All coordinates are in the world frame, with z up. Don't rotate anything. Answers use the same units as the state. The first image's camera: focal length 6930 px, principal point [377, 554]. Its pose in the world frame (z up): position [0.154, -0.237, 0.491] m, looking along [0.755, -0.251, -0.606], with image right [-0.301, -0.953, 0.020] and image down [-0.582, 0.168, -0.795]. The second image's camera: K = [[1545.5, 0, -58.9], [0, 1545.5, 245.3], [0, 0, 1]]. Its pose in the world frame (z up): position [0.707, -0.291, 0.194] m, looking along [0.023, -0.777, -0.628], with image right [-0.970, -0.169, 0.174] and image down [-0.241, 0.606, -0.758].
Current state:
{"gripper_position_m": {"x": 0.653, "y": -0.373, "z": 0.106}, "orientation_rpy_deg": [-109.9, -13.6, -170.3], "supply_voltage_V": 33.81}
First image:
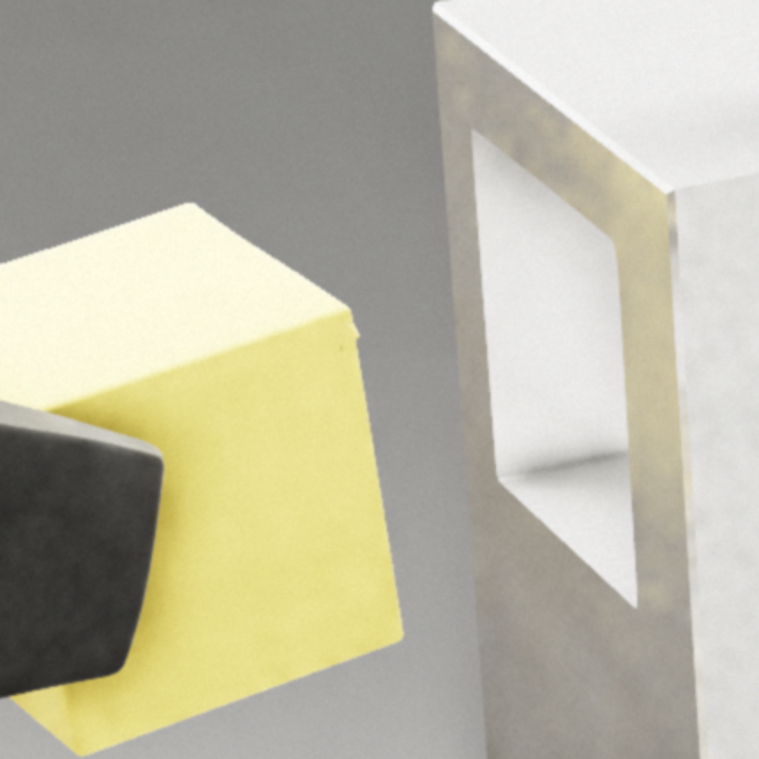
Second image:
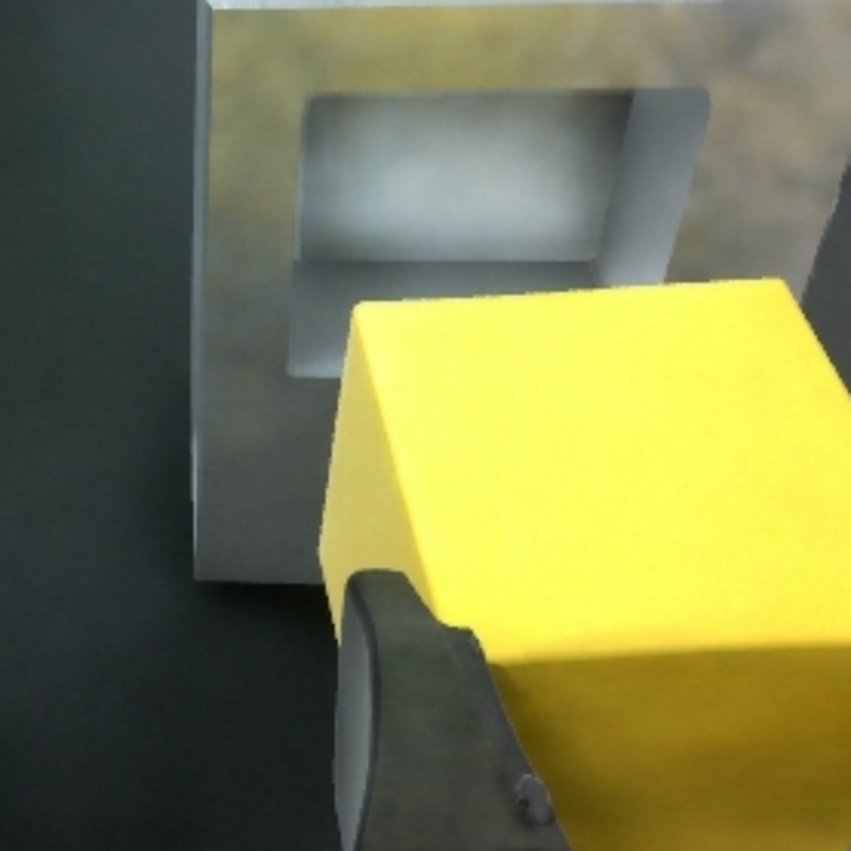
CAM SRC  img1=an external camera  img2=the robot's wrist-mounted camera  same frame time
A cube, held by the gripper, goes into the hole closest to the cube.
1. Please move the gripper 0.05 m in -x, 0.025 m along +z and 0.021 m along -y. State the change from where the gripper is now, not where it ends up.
{"x": -0.050, "y": -0.021, "z": 0.025}
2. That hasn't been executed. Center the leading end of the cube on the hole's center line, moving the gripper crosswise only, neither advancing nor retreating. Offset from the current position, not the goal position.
{"x": 0.000, "y": 0.000, "z": 0.000}
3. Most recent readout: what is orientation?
[-109.9, -13.6, -170.3]
